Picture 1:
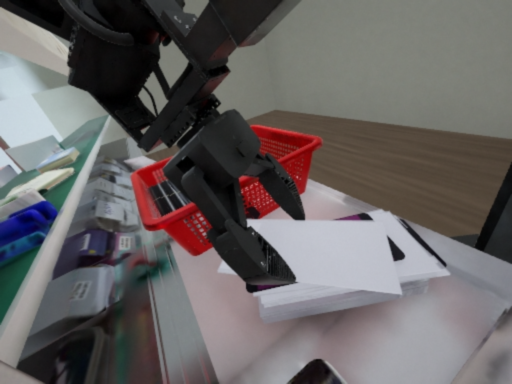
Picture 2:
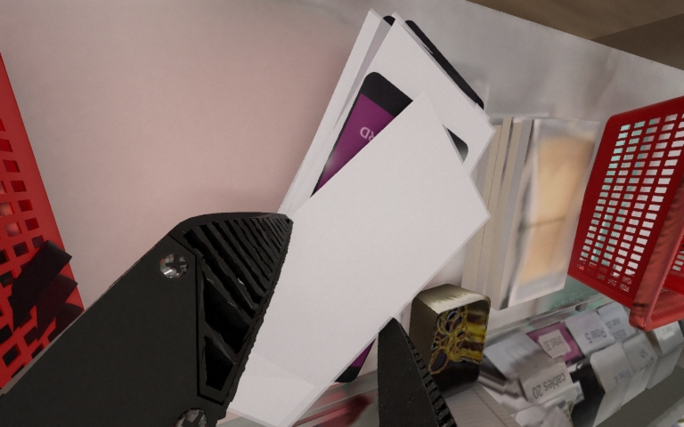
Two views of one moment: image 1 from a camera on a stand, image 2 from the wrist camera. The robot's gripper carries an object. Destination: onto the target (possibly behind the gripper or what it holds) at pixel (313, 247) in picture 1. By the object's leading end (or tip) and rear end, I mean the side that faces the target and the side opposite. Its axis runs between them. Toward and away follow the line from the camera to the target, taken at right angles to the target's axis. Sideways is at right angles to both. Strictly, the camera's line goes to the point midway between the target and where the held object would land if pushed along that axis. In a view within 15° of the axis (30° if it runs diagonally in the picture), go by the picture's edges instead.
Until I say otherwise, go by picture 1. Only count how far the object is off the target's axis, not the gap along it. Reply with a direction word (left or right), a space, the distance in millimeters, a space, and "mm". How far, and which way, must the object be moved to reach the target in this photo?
right 14.0 mm

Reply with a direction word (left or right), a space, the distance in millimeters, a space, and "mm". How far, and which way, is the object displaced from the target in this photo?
left 14.0 mm

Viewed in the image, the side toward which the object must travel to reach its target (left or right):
Right

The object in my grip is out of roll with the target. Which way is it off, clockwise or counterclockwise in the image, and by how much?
Clockwise, by 22°.
